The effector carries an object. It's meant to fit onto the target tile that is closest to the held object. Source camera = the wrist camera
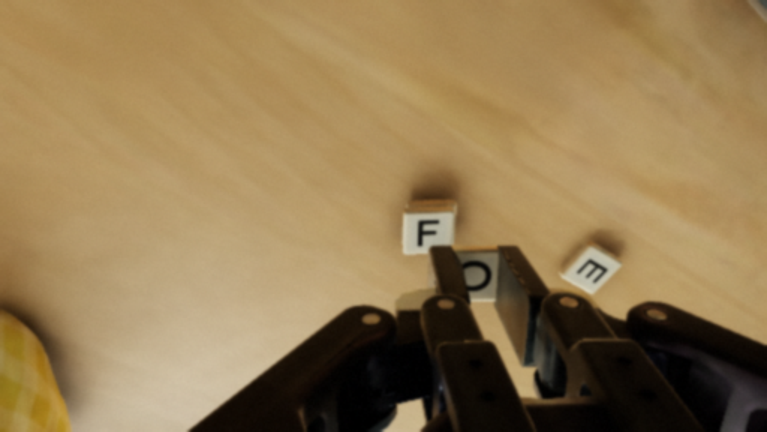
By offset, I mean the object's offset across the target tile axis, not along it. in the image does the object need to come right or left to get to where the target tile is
left

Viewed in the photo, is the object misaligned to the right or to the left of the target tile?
Right

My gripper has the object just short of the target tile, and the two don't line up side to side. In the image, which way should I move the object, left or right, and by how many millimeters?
Left, 9.6 mm

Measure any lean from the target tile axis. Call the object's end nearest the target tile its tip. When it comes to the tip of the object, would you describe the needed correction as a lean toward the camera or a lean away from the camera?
Toward

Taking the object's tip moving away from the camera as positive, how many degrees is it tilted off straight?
11°
